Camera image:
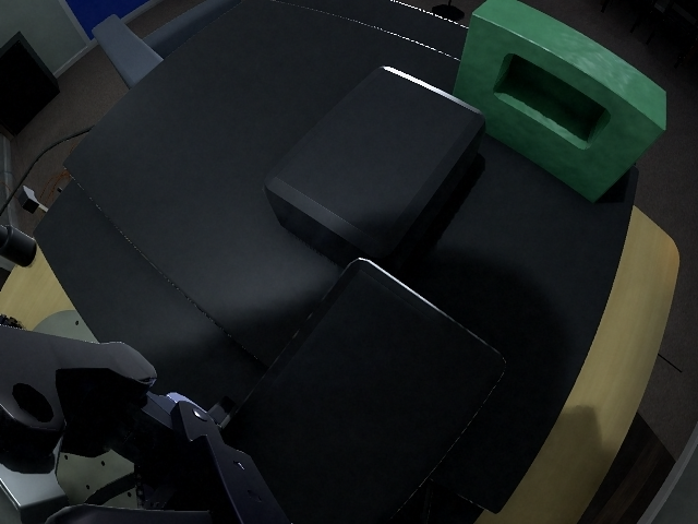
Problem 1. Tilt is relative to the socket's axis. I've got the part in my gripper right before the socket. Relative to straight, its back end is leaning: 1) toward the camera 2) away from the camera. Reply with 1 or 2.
2
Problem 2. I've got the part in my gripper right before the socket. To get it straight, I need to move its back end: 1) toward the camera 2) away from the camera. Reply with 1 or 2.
1
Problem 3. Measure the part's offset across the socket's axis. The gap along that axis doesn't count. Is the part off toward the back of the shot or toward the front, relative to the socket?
Toward the back
